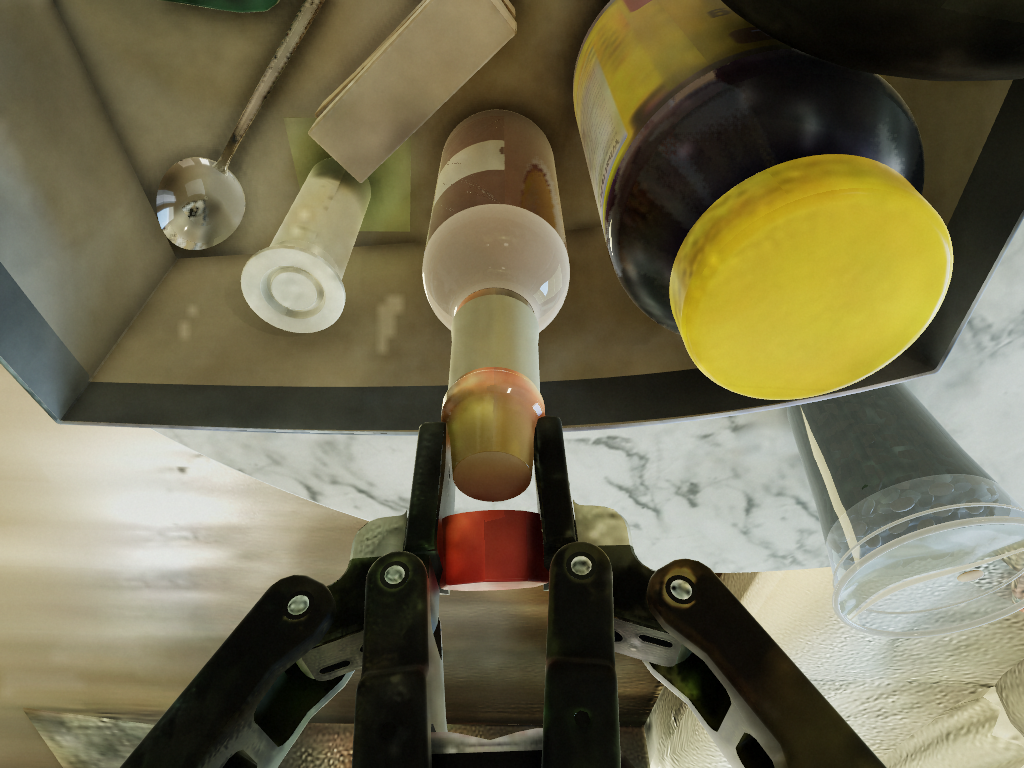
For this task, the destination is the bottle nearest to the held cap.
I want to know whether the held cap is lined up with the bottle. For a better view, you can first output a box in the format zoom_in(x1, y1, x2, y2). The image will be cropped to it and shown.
zoom_in(370, 430, 580, 640)
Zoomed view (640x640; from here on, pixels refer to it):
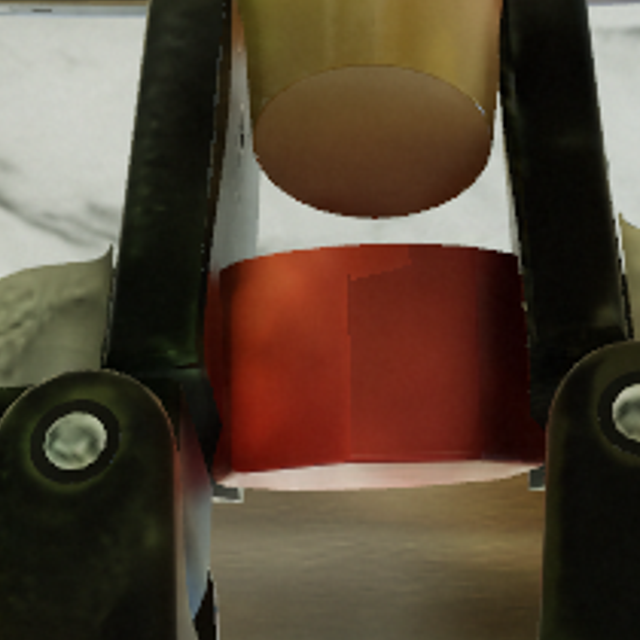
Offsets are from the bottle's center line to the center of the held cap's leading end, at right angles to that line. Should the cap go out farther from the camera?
No
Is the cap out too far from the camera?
Yes
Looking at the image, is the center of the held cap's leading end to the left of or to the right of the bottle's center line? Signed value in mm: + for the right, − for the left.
0.2
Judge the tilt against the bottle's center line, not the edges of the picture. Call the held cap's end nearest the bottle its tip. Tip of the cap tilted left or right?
Left
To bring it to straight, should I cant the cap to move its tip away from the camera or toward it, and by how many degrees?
Tip away from the camera, 27°
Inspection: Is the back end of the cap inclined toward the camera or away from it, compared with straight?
The back end is inclined 27° away from the camera.
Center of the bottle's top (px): [372, 145]
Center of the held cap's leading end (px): [372, 272]
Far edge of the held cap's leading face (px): [368, 297]
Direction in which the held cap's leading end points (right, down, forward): [-0.04, -0.93, 0.37]
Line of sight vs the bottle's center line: 50°
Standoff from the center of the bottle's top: 6.6 mm
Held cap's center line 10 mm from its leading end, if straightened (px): [370, 388]
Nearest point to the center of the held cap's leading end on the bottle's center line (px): [371, 216]
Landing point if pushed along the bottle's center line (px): [373, 201]
